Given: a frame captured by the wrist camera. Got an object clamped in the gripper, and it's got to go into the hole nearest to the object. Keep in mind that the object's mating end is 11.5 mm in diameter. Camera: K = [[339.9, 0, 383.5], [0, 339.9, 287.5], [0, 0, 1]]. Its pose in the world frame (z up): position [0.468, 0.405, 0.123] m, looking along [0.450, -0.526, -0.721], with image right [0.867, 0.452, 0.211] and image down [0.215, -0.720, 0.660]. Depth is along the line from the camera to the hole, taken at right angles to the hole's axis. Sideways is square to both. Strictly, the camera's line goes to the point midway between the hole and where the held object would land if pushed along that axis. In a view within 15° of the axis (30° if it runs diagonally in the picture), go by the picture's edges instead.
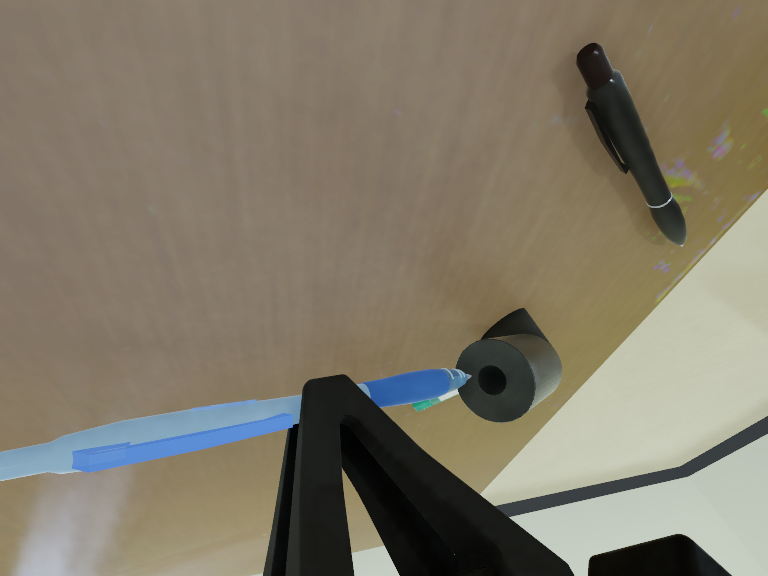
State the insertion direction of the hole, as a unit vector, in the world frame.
[0.90, -0.18, -0.39]
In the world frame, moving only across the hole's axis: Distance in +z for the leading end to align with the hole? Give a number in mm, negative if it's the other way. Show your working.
Move down in the image ≈ 4.7 mm, along [0.32, -0.32, 0.89]
Move away from the camera ≈ -4.2 mm, along [-0.28, -0.93, -0.23]
z: 4.7 × 0.89 + -4.2 × -0.23 = 5.1 mm
So: 5.1
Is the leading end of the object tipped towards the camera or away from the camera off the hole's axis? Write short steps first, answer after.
If it were straight, the object would be seen about 26° from end-on
It's seen about 41° from end-on
Its back end leans 41 - 26 = 15° away from the camera, so its leading end points towards the camera
So: towards
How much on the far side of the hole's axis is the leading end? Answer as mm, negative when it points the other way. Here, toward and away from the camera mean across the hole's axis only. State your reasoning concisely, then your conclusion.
Leading end at (470, 375), hole at (491, 380)
Gap along the axis ≈ 9.3 mm
Pushed straight in, it lands at (479, 373)
Its miss has a component of 8.5 px away from the camera
Scale that way ≈ 2.03 px/mm
Offset = 8.5 / 2.03 = 4.2 mm
So: 4.2
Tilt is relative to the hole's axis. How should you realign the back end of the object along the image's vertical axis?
Tilt it down
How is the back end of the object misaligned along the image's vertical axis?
Tilted up
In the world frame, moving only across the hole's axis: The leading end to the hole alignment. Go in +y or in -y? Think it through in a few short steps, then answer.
Move down in the image ≈ 4.7 mm, along [0.32, -0.32, 0.89]
Move away from the camera ≈ -4.2 mm, along [-0.28, -0.93, -0.23]
y: 4.7 × -0.32 + -4.2 × -0.93 = 2.4 mm
So: +y
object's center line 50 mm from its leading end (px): (377, 393)
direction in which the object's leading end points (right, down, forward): [0.81, 0.03, 0.59]
